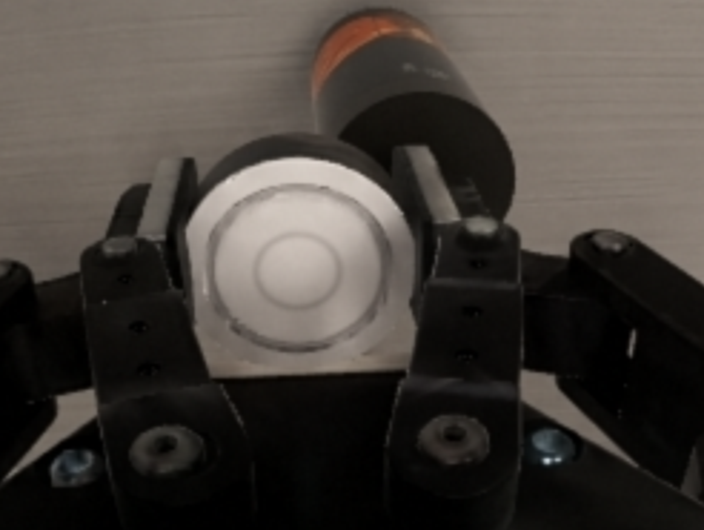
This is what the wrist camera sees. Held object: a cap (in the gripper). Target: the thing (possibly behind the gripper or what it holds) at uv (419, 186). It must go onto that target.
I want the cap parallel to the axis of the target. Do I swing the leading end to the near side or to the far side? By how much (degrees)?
0°
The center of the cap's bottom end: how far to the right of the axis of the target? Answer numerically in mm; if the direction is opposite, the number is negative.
-25.0
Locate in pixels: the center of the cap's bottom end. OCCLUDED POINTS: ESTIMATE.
[297, 238]
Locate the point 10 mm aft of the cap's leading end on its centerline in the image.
[297, 264]
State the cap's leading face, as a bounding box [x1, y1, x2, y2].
[185, 132, 408, 333]
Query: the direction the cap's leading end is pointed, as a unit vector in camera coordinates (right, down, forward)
[0.02, -0.46, 0.89]
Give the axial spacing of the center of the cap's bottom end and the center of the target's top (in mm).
22.6
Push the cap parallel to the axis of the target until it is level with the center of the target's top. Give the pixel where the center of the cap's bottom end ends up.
[295, 189]
